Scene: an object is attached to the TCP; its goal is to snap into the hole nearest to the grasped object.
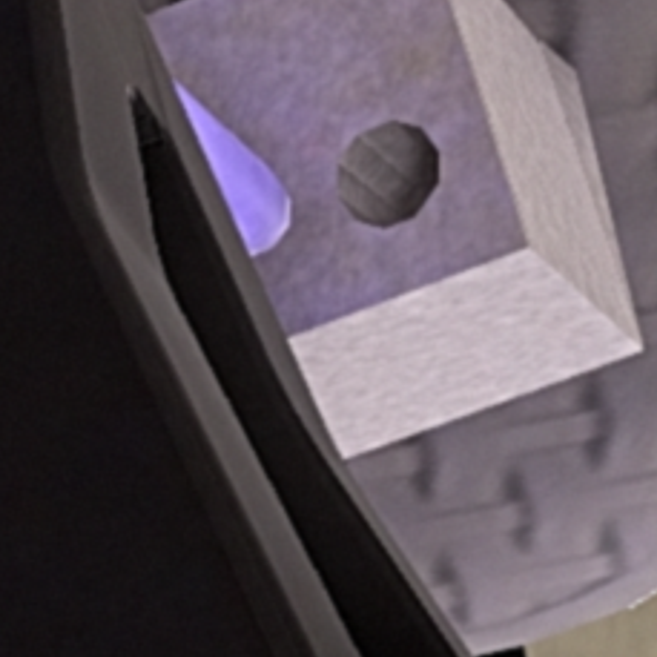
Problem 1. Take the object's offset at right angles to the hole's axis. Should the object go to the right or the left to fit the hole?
It should go to the right.
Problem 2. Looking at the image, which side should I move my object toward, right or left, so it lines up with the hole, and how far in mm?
Right, 8.5 mm
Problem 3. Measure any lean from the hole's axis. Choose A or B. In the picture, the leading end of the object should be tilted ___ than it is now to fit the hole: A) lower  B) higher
B
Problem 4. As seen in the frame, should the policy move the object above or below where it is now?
Above
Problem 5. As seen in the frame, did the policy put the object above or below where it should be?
Below
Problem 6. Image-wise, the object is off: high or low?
Low
